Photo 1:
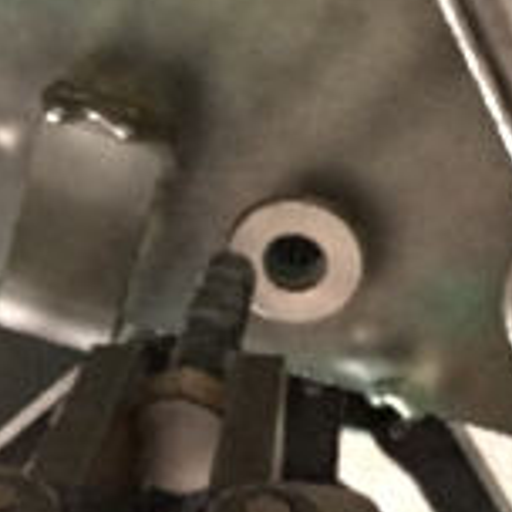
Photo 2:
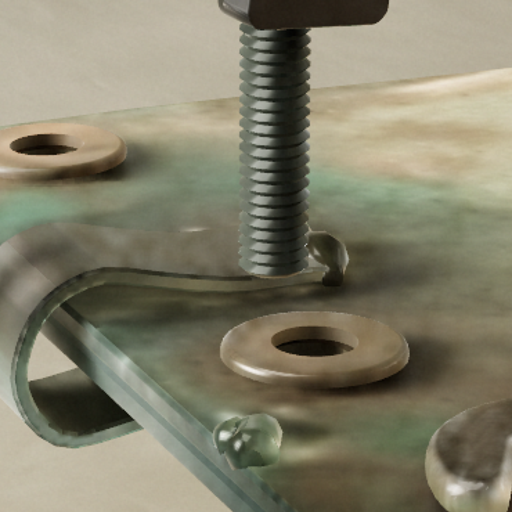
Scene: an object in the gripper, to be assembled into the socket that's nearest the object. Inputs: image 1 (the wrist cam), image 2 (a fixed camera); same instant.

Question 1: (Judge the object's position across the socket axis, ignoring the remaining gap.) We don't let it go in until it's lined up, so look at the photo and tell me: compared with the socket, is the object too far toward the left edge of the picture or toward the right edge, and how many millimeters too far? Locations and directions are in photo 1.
Toward the left edge, 10 mm
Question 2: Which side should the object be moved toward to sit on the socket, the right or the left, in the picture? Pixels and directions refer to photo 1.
right
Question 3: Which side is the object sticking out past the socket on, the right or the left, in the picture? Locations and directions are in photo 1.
left
